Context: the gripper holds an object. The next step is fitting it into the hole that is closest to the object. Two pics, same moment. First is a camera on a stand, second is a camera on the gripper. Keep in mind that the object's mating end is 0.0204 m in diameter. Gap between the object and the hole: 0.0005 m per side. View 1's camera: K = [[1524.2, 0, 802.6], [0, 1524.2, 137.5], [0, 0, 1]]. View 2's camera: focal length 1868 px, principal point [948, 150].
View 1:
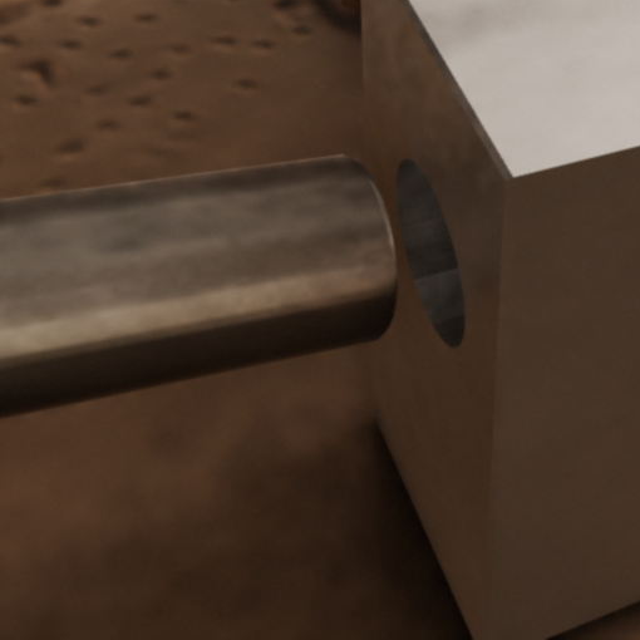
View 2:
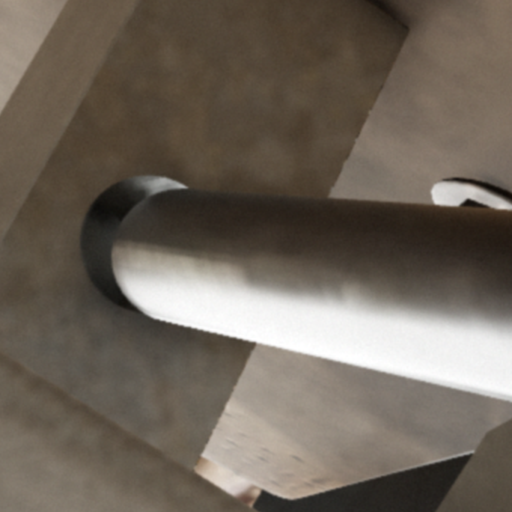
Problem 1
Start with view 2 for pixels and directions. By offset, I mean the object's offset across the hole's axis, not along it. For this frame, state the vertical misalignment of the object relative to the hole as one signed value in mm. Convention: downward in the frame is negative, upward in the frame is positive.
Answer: -2 mm

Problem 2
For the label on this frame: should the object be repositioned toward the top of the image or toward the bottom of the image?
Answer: Top

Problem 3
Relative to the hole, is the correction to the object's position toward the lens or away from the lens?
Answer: Toward the lens

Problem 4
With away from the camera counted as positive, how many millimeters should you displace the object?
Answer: -1 mm

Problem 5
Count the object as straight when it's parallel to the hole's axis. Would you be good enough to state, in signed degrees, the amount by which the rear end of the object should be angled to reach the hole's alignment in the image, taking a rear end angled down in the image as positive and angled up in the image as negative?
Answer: -6°

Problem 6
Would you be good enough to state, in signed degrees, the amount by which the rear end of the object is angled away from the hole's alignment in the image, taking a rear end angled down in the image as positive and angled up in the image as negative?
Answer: +6°

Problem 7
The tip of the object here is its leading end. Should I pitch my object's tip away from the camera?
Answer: No.

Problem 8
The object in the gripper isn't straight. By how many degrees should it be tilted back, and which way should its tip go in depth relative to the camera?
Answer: 7°, tip toward the camera
